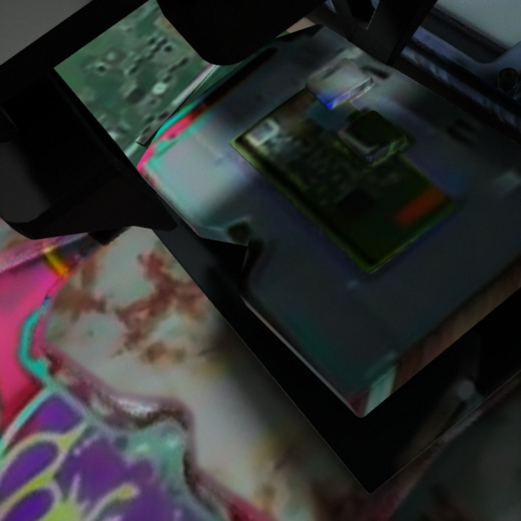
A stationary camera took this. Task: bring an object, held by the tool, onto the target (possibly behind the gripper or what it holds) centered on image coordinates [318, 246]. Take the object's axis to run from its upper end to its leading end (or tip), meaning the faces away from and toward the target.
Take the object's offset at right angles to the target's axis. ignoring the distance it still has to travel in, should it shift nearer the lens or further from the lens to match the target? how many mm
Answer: further from the lens, 1.7 mm
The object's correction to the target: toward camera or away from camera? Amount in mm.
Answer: Away from camera, 1.7 mm.
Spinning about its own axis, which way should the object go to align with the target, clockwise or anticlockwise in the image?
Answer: It should go anticlockwise.
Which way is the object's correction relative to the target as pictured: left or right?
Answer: Left
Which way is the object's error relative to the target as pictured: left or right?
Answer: Right
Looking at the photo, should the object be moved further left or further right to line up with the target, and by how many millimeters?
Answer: Further left, 5.7 mm
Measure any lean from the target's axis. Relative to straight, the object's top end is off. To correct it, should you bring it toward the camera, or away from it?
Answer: toward
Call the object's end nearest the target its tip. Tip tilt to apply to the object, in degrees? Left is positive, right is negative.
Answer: +11°
